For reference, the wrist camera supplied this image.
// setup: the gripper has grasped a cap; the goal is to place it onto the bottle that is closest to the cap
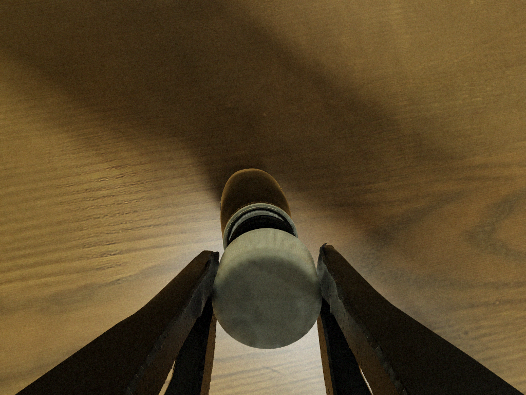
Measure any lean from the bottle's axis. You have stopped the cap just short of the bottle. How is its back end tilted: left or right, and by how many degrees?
Left, 6°
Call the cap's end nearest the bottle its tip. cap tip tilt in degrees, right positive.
6
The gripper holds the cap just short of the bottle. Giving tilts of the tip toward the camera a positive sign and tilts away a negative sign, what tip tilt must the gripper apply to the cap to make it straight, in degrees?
-5°
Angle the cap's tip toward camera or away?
away
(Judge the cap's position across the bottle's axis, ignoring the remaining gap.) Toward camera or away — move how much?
3.6 mm toward the camera.
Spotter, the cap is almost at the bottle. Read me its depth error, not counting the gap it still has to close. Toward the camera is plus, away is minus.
-3.6 mm
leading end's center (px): [266, 274]
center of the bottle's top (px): [263, 249]
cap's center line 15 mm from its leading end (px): [266, 300]
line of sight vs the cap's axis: 26 degrees
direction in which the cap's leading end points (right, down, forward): [0.01, -0.21, 0.98]
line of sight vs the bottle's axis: 16 degrees
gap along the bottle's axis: 14.6 mm
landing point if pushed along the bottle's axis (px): [263, 260]
